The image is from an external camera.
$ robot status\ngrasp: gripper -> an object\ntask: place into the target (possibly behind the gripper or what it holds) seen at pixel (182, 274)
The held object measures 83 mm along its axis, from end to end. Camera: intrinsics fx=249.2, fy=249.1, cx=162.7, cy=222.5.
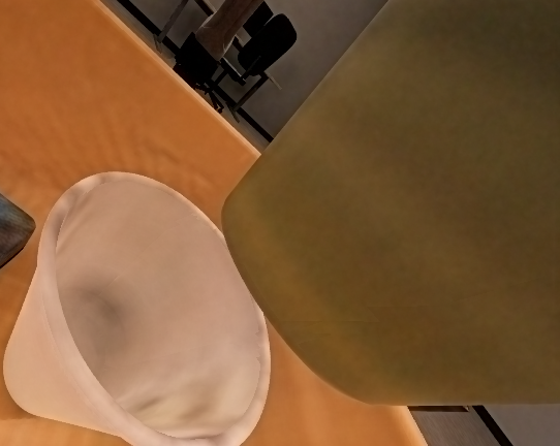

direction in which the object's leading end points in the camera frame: [-0.60, 0.60, 0.53]
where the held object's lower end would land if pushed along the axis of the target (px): (213, 316)
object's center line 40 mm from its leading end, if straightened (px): (510, 178)
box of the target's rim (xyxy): [56, 176, 266, 441]
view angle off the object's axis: 72°

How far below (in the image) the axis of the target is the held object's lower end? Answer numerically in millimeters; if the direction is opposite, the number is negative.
16
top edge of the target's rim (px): (129, 176)
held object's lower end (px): (291, 279)
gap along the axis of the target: 27 mm
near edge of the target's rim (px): (64, 321)

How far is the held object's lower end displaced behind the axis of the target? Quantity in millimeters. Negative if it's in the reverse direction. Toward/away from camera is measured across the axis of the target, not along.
4

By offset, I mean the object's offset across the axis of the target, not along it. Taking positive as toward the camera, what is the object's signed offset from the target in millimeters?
-4 mm
